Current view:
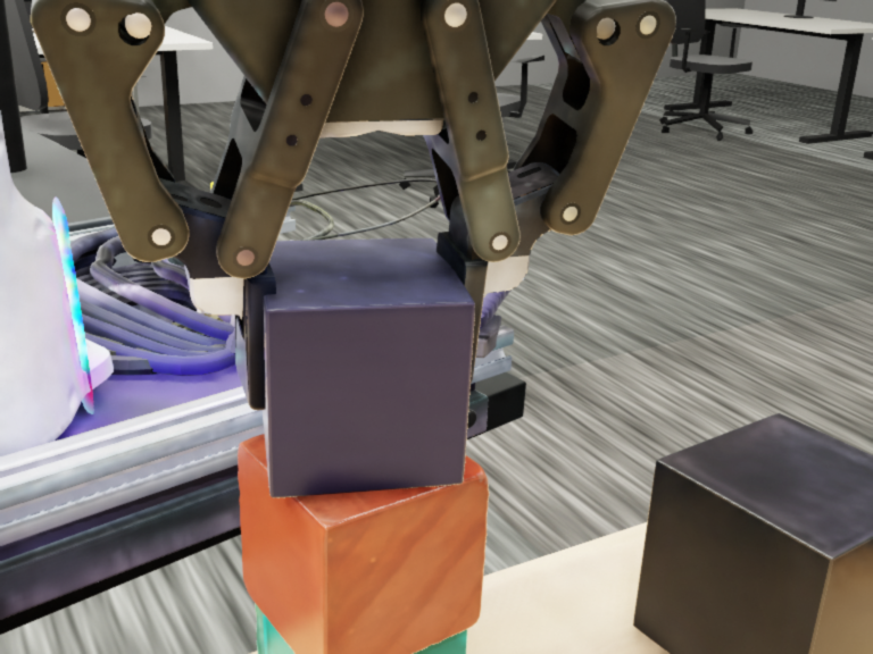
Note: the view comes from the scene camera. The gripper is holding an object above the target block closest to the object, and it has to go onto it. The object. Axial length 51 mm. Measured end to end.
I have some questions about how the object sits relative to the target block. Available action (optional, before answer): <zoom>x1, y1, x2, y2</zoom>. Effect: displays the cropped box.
<zoom>180, 150, 620, 590</zoom>
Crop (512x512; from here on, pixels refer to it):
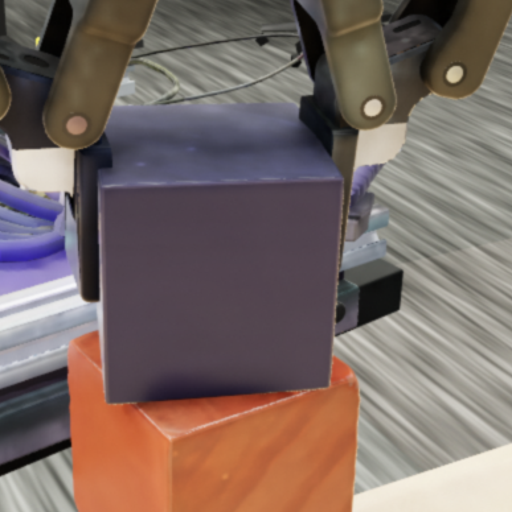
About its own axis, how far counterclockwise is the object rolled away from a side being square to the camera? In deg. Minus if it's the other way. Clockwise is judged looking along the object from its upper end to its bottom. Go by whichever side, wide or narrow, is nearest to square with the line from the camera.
8.0
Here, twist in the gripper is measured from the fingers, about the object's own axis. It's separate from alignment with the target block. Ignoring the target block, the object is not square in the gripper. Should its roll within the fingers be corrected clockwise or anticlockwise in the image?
Anticlockwise
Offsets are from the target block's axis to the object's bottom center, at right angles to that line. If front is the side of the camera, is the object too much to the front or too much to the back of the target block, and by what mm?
Too much to the back, 5.0 mm.
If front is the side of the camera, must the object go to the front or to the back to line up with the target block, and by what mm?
To the front, 5.0 mm.
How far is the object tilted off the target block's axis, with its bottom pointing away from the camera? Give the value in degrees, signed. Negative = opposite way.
1.2
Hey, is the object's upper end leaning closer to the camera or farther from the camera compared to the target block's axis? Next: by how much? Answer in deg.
closer, 1.2 degrees
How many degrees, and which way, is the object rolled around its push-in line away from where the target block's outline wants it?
23.6° clockwise.
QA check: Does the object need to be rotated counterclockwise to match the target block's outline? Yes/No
Yes
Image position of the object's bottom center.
[205, 340]
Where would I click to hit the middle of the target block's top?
[210, 354]
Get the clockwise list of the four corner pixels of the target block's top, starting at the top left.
[66, 336], [240, 288], [362, 373], [172, 439]
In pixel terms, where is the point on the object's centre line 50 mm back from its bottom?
[209, 141]
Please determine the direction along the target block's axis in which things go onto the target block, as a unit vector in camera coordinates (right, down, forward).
[-0.03, 0.93, 0.38]
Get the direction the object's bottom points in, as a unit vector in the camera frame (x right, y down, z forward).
[-0.05, 0.92, 0.39]
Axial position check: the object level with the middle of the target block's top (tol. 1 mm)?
yes
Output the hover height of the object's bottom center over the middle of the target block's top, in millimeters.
0.9 mm
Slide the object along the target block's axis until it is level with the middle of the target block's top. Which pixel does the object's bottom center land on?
[205, 344]
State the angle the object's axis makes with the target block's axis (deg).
1.4 degrees
